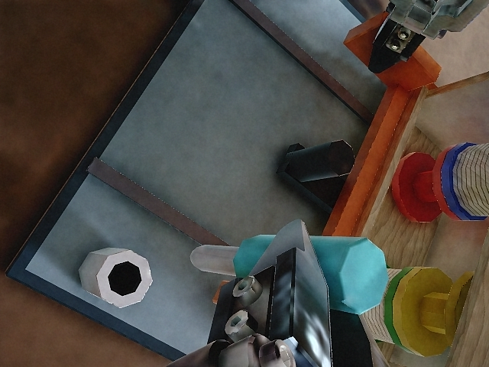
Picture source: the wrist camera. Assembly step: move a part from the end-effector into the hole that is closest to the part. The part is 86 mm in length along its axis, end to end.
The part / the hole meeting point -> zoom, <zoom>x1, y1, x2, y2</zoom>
<zoom>40, 130, 260, 350</zoom>
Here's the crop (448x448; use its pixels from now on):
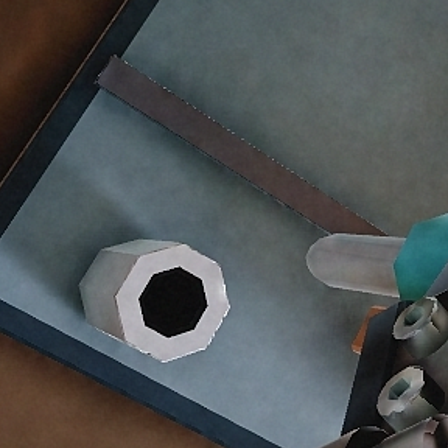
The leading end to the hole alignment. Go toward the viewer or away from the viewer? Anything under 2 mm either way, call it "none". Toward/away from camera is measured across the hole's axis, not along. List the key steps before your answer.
Leading end at [317, 258], hole at [173, 302]
Gap along the axis ≈ 25.3 mm
Pushed straight in, it lands at [269, 253]
Its miss has a component of 84.4 px away from the viewer
Scale that way ≈ 4.65 px/mm
Offset = 84.4 / 4.65 = 18.2 mm
=> toward
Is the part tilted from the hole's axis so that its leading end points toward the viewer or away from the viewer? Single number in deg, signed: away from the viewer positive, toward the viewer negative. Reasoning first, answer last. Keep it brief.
If it were straight, the part would be seen about 24° from end-on
It's seen about 28° from end-on
Its back end leans 28 - 24 = 4° away from the viewer, so its leading end points toward the viewer
=> -4
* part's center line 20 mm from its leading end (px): [372, 264]
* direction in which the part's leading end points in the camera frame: [-0.55, 0.07, 0.83]
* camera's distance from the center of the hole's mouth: 20.7 cm
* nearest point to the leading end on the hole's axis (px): [212, 313]
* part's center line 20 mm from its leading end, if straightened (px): [364, 262]
